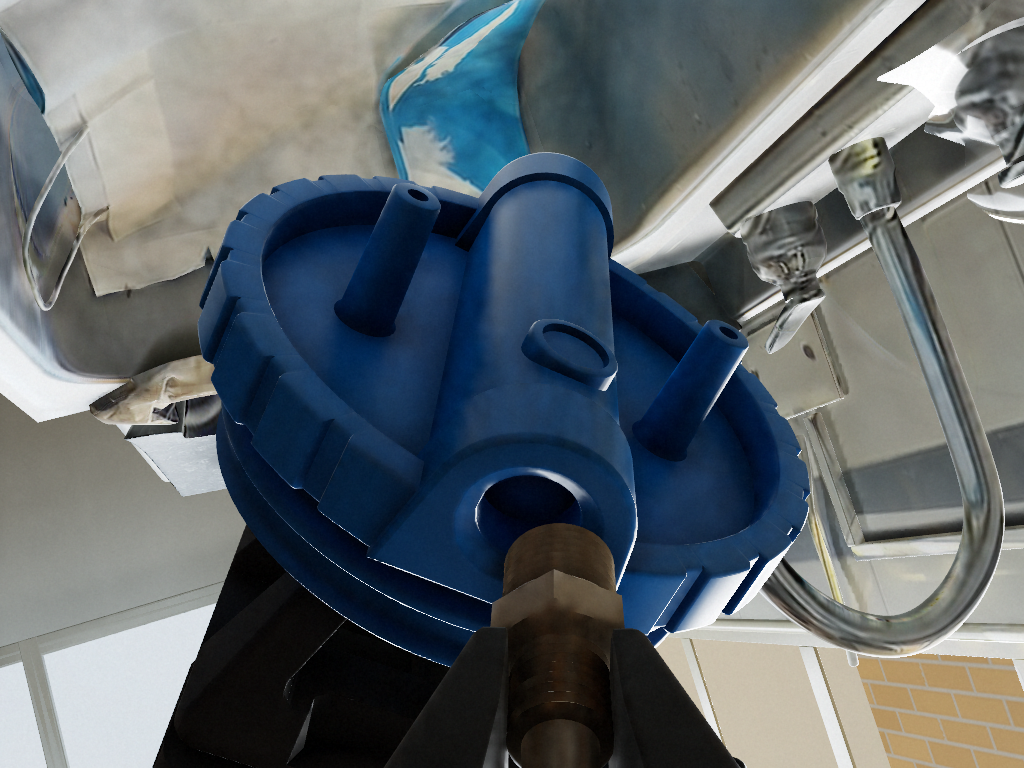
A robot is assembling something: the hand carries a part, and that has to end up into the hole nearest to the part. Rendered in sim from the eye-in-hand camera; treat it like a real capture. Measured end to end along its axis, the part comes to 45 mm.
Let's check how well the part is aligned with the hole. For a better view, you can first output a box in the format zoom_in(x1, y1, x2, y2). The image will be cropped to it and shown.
zoom_in(360, 348, 780, 768)
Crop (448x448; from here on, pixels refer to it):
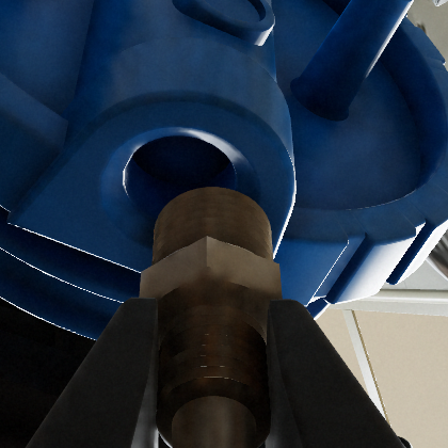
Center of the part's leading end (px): (212, 231)
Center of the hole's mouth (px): (179, 192)
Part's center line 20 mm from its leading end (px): (213, 355)
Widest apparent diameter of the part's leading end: 117 px
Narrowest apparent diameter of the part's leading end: 94 px
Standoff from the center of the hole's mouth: 7 mm
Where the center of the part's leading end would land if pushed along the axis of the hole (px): (213, 192)

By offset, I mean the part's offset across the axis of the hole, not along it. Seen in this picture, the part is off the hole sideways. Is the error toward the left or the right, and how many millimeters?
Toward the right, 4 mm

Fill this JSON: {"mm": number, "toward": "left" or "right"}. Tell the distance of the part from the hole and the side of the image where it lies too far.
{"mm": 4, "toward": "right"}
